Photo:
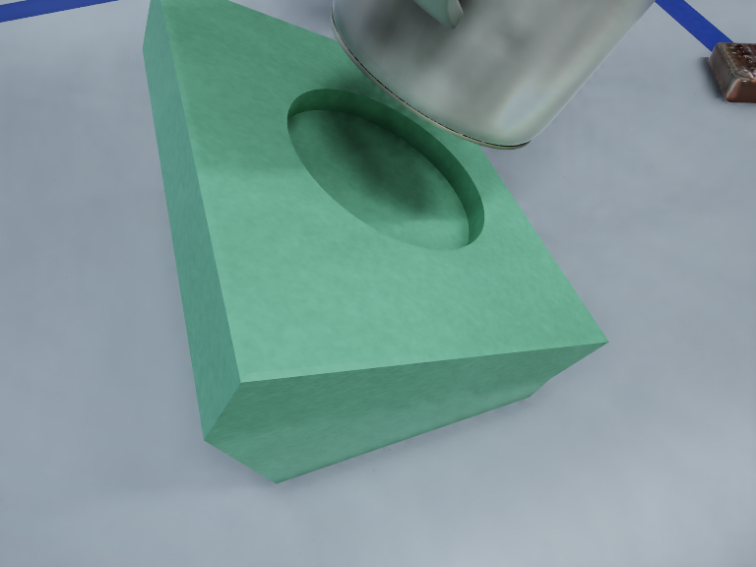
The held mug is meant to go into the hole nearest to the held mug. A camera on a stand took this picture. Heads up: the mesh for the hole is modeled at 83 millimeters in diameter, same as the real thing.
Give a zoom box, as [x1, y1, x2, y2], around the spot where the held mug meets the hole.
[230, 0, 640, 410]
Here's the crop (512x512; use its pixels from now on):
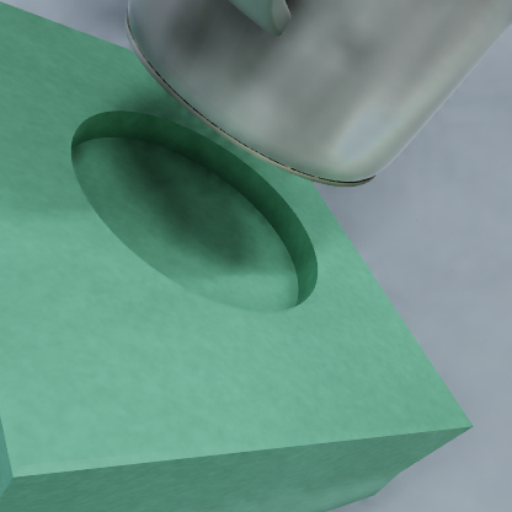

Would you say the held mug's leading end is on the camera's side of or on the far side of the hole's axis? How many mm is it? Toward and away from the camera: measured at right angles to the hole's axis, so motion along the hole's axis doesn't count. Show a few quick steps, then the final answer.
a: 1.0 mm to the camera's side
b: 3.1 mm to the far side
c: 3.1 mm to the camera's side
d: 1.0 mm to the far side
Leading end at [258, 91], hole at [204, 203]
Gap along the axis ≈ 33.7 mm
Pushed straight in, it lands at [194, 190]
Its miss has a component of 4.9 px away from the camera
Scale that way ≈ 1.6 px/mm
Offset = 4.9 / 1.6 = 3.1 mm
Answer: b

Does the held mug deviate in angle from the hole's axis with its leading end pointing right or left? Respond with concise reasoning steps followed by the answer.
Leading end at [258, 91]
20 mm back along its center line: [302, 16]
If it were straight, that would be at [305, 17]
The difference has a component of 3.2 px left
At about 4.24 px/mm, that's 3.2 / 4.24 = 0.8 mm
Its rear end leans asin(0.8 / 20) = 2° that way, so its leading end points right
Answer: right

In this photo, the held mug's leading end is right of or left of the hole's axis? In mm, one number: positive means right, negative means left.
-4.6

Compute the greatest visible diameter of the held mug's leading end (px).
297 px

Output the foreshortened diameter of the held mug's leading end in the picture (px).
98 px

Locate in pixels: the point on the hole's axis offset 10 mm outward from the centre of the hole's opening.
[222, 177]

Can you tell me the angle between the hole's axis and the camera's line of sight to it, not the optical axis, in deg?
62°

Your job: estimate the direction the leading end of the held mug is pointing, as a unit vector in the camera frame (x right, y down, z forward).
[-0.45, 0.60, 0.66]

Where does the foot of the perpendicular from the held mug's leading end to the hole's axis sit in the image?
[270, 105]
